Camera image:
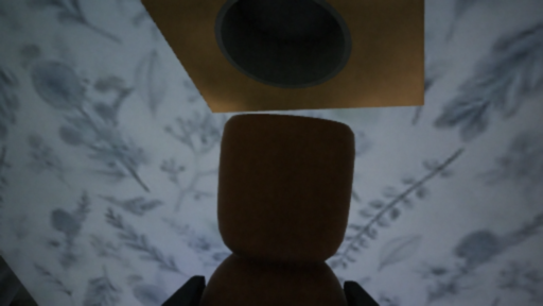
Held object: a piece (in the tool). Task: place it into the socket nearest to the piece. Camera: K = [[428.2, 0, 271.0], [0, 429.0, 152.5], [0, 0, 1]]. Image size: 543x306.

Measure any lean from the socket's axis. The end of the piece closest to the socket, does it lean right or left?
It leans left.

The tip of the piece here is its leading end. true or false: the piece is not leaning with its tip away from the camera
true

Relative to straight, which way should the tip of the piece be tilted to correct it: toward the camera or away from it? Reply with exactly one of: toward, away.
away

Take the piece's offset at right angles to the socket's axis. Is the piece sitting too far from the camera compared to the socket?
Yes

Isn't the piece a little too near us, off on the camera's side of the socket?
No
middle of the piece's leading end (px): [289, 122]
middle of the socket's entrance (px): [281, 43]
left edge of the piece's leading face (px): [227, 117]
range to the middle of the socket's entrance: 11.8 cm
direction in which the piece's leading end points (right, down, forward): [0.08, -1.00, 0.04]
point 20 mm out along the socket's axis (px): [268, 103]
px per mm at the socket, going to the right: 3.8

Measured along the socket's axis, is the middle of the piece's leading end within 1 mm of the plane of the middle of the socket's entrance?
no
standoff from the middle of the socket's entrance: 23.6 mm
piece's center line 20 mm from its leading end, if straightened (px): [275, 197]
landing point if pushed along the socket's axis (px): [303, 51]
